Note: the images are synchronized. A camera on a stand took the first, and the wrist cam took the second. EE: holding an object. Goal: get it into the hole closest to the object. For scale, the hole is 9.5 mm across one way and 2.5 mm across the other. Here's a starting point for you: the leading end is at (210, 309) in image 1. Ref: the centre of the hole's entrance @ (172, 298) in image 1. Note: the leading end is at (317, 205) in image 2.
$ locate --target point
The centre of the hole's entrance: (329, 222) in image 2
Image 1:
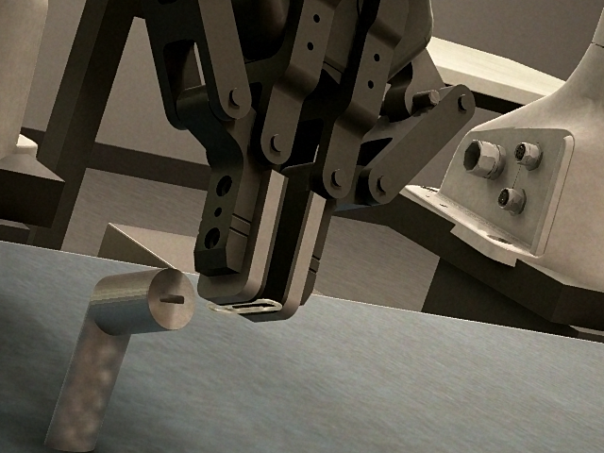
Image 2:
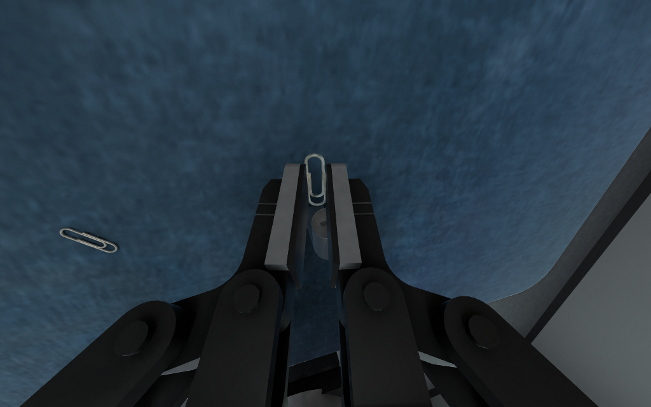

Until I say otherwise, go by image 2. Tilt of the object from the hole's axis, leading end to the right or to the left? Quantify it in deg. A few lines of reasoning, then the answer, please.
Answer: Leading end at (317, 205)
20 mm back along its center line: (316, 172)
If it were straight, that would be at (315, 173)
The difference has a component of 0.6 px to the right
At about 2.69 px/mm, that's 0.6 / 2.69 = 0.2 mm
Its back end leans asin(0.2 / 20) = 1° that way, so its leading end points to the left
Answer: 1 degree left
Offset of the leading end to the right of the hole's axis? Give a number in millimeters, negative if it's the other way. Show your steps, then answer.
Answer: Leading end at (317, 205), hole at (329, 222)
Gap along the axis ≈ 11.7 mm
Pushed straight in, it lands at (318, 218)
Its miss has a component of 11.3 px to the left
Scale that way ≈ 1.99 px/mm
Offset = 11.3 / 1.99 = 5.7 mm
Answer: -5.7
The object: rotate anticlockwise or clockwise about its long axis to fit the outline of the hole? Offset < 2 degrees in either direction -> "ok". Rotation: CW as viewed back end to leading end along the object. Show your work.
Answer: Across its leading end, its midline runs from (310, 205) to (324, 205)
Matched to the hole, that would run from (310, 206) to (324, 203)
So it's rolled about 15° clockwise
Answer: anticlockwise
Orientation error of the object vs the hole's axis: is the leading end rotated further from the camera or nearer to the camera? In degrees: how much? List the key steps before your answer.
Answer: If it were straight, the object would be seen about 36° from end-on
It's seen about 37° from end-on
Its back end leans 37 - 36 = 1° further from the camera, so its leading end points nearer to the camera
Answer: 1 degree nearer
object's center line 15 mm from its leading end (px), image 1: (244, 306)
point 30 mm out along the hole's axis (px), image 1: (240, 291)
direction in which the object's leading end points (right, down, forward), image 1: [-0.69, 0.09, 0.72]
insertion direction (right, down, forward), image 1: [-0.70, 0.10, 0.71]
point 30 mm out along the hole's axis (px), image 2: (331, 180)
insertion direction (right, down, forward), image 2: [0.00, 0.60, 0.80]
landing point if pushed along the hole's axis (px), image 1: (184, 311)
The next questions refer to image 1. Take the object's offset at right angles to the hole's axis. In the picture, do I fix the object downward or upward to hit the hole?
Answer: Fix it upward in the picture.
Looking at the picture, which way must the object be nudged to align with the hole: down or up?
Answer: Up
